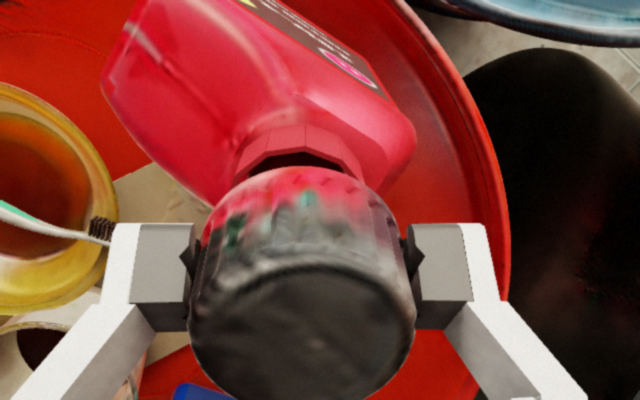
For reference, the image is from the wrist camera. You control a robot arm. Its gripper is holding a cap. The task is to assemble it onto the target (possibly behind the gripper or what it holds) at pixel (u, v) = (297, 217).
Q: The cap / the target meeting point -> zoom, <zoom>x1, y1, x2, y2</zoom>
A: <zoom>150, 90, 450, 390</zoom>
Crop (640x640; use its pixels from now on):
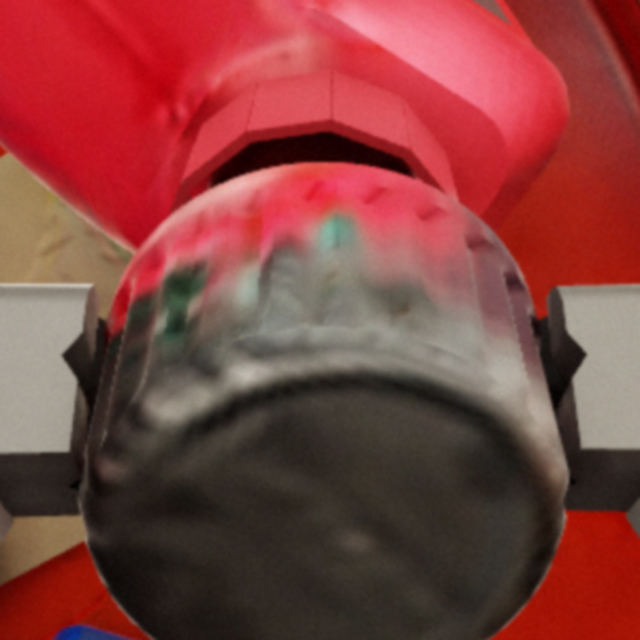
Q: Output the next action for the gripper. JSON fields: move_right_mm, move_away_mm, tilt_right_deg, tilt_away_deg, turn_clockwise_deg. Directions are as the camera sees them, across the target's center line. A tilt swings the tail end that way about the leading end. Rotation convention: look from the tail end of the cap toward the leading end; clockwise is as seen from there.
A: {"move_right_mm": -1.5, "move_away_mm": 0.7, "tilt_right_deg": -1, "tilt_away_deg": -6, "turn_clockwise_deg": 0}
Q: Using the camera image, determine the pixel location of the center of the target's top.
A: (313, 271)
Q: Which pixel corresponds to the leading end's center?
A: (323, 356)
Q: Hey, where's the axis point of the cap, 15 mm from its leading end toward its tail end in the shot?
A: (324, 448)
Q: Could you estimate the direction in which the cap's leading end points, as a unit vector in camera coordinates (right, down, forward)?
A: [-0.04, -0.48, 0.88]
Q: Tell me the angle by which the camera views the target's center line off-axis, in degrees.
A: 24 deg
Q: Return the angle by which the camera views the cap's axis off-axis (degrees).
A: 34 deg
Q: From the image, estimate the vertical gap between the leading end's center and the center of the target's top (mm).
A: 23 mm
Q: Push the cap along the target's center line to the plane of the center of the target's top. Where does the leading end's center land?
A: (325, 266)
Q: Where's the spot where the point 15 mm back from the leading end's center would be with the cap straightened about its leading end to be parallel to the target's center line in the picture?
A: (321, 434)
